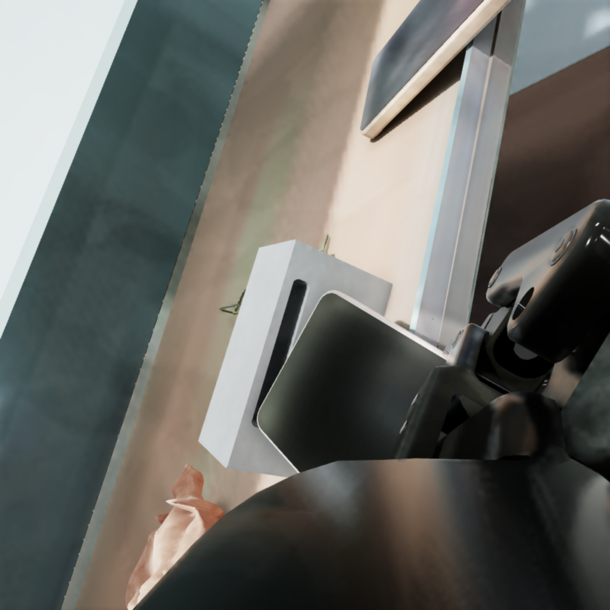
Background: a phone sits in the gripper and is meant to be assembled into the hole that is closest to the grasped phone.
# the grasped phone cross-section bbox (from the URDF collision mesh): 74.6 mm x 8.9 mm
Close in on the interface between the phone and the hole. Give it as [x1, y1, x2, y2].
[150, 270, 420, 540]
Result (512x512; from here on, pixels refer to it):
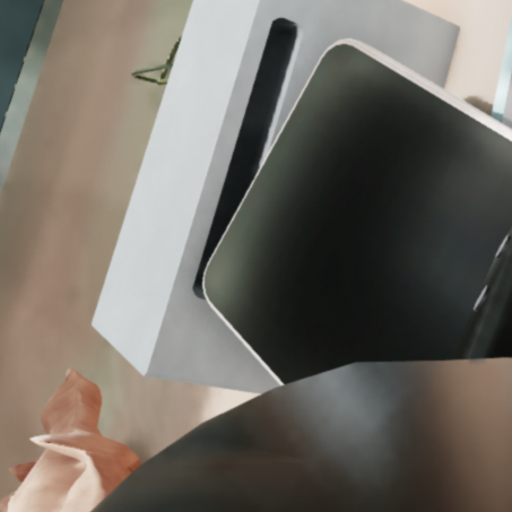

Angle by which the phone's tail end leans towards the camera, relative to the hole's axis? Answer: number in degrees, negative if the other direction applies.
-17

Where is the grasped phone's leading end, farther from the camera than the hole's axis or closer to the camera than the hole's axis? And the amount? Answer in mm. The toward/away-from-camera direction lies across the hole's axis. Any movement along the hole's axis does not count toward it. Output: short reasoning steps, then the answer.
Leading end at [271, 162], hole at [249, 156]
Gap along the axis ≈ 12.0 mm
Pushed straight in, it lands at [249, 157]
Its miss has a component of 0.4 px farther from the camera
Scale that way ≈ 3.4 px/mm
Offset = 0.4 / 3.4 = 0.1 mm
Final answer: Farther, 0.1 mm

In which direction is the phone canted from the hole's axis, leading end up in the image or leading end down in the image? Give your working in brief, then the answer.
Leading end at [271, 162]
50 mm back along its center line: [411, 278]
If it were straight, that would be at [390, 191]
The difference has a component of 82.1 px down in the image
At about 4.99 px/mm, that's 82.1 / 4.99 = 16.5 mm
Its tail end leans asin(16.5 / 50) = 19° that way, so its leading end points up in the image
Final answer: Up

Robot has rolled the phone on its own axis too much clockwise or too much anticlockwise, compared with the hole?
clockwise
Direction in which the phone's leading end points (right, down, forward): [-0.60, -0.40, 0.69]
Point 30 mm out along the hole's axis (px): [308, 171]
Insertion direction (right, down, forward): [-0.49, -0.02, 0.87]
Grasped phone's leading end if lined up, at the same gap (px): [271, 162]
